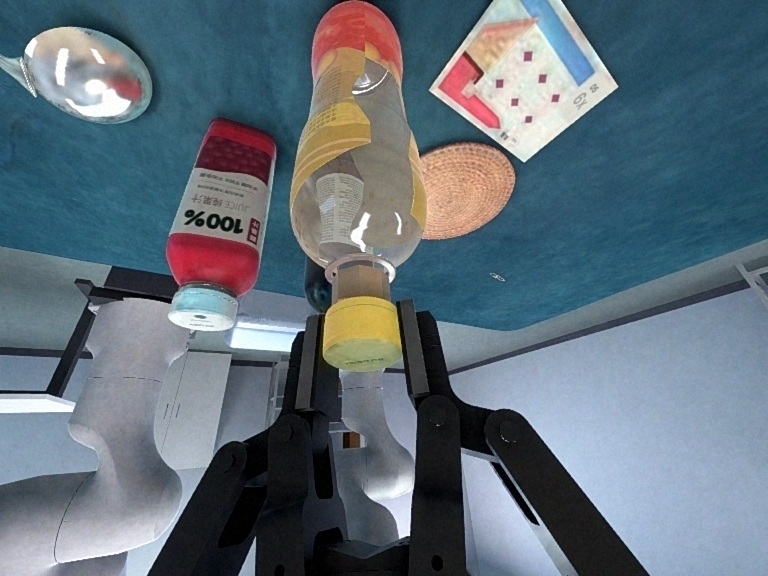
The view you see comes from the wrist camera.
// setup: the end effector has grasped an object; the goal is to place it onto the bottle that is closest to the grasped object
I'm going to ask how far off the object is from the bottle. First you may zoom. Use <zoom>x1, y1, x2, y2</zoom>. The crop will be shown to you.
<zoom>320, 260, 440, 380</zoom>
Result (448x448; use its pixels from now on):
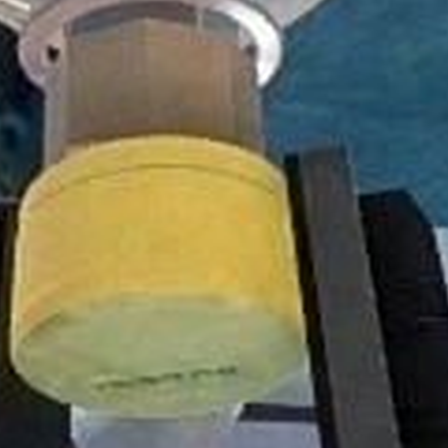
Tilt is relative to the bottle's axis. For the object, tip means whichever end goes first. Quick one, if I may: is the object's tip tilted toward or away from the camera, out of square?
Away
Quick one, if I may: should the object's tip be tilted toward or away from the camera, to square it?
Toward
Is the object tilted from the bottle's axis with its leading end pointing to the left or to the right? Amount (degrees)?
0 deg
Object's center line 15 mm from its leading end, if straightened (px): [164, 352]
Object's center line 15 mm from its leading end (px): [163, 343]
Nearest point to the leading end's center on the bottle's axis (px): [155, 222]
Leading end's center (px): [161, 215]
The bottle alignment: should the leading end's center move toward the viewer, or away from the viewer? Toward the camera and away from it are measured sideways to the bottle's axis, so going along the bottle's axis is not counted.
Away
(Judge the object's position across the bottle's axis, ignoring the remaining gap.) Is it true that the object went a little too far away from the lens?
No
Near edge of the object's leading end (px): [159, 133]
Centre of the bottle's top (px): [154, 178]
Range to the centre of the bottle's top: 12.0 cm
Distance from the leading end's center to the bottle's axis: 1.9 mm
